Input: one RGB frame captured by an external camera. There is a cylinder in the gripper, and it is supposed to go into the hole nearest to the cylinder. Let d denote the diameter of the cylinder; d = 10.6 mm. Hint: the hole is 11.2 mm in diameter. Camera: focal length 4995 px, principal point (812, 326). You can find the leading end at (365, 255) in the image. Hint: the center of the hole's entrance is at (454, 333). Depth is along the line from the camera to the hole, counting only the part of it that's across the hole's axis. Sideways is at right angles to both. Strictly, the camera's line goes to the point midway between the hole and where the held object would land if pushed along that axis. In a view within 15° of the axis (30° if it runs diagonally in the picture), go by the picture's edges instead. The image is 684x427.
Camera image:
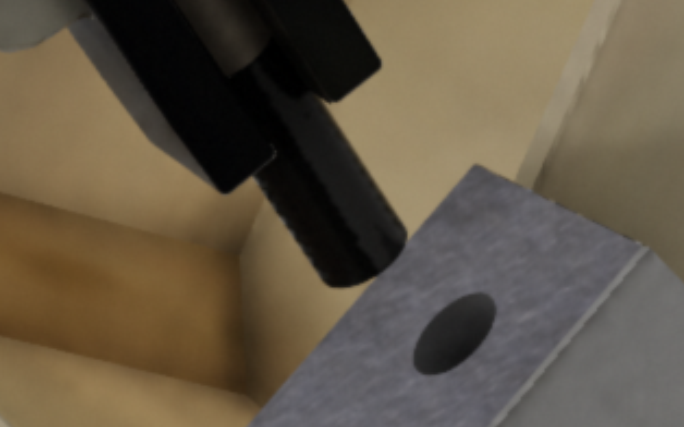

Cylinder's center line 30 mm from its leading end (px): (226, 45)
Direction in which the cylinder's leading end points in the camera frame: [0.43, 0.72, 0.55]
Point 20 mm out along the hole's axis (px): (338, 218)
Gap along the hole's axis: 12.8 mm
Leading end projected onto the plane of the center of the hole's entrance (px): (438, 328)
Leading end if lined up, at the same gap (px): (380, 260)
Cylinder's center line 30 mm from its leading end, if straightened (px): (184, 77)
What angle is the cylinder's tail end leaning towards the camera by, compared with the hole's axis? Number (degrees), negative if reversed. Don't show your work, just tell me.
1.2
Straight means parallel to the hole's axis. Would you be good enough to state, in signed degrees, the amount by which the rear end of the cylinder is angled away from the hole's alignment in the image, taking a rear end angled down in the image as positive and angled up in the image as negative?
-10.2°
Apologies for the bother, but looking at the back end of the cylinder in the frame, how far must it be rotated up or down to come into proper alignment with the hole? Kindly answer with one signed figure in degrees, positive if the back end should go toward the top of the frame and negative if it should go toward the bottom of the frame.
-10.2°
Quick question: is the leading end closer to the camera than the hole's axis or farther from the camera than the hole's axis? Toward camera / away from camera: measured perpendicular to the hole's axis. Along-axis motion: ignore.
Farther
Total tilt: 10.3°
